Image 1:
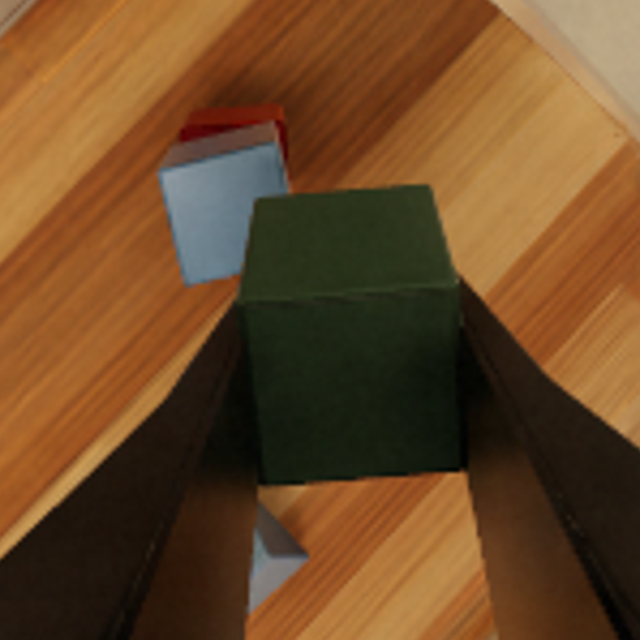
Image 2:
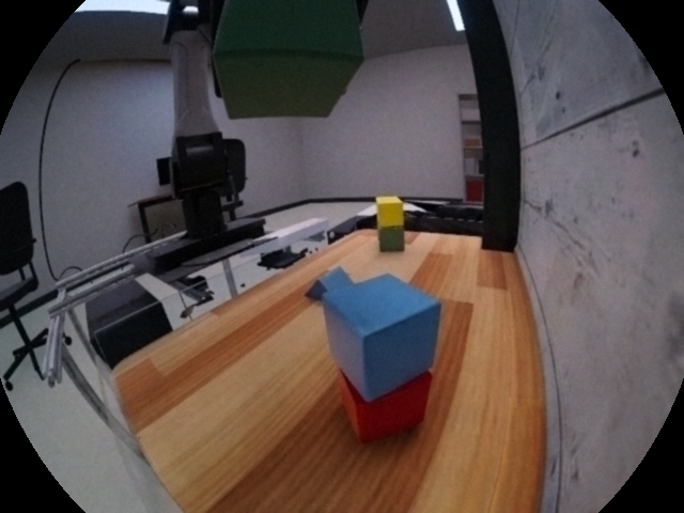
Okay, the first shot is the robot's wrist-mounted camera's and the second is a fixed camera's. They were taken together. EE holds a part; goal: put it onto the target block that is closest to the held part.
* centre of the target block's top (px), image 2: (378, 297)
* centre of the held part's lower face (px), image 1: (349, 267)
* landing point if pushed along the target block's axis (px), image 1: (322, 178)
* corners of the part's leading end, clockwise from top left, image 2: (210, 56), (367, 61), (329, 119), (227, 121)
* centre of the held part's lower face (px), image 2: (283, 92)
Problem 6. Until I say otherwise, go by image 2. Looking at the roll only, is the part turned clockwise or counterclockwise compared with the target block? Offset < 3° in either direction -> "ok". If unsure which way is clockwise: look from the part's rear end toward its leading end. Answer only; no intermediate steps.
clockwise
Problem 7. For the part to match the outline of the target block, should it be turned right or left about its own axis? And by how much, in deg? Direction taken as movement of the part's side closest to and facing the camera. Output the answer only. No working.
8° right
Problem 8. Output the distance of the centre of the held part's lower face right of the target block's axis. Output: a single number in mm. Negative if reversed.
-19.9
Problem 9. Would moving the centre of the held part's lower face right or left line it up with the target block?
right
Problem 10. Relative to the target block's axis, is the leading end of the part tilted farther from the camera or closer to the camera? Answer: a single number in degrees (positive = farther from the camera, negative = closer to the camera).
-13
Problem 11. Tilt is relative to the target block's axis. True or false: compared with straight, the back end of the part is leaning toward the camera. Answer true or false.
false
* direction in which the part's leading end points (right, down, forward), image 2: [0.07, 0.99, 0.11]
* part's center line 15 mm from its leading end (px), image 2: (284, 46)
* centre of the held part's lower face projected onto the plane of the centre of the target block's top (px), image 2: (314, 325)
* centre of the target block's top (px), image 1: (230, 214)
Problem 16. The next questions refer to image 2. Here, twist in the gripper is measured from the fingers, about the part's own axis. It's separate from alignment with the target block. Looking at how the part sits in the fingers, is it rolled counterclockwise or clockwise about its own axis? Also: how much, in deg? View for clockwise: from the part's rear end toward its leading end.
1° counterclockwise
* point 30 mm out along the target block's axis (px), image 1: (224, 258)
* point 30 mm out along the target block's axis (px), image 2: (374, 203)
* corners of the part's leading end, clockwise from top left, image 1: (253, 194), (431, 179), (440, 336), (270, 350)
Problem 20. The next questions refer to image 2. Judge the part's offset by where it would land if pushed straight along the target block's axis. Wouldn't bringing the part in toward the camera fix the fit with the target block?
No
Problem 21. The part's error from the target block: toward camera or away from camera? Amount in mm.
Toward camera, 12.6 mm.
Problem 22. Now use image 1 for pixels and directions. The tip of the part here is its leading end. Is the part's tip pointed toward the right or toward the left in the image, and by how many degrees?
Toward the right, 5°
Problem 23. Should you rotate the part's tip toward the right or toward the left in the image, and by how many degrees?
Toward the left, 5°
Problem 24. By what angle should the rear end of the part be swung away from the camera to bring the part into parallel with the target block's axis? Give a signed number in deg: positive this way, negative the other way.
-12
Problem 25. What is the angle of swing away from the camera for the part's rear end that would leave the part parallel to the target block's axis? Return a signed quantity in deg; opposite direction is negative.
-12
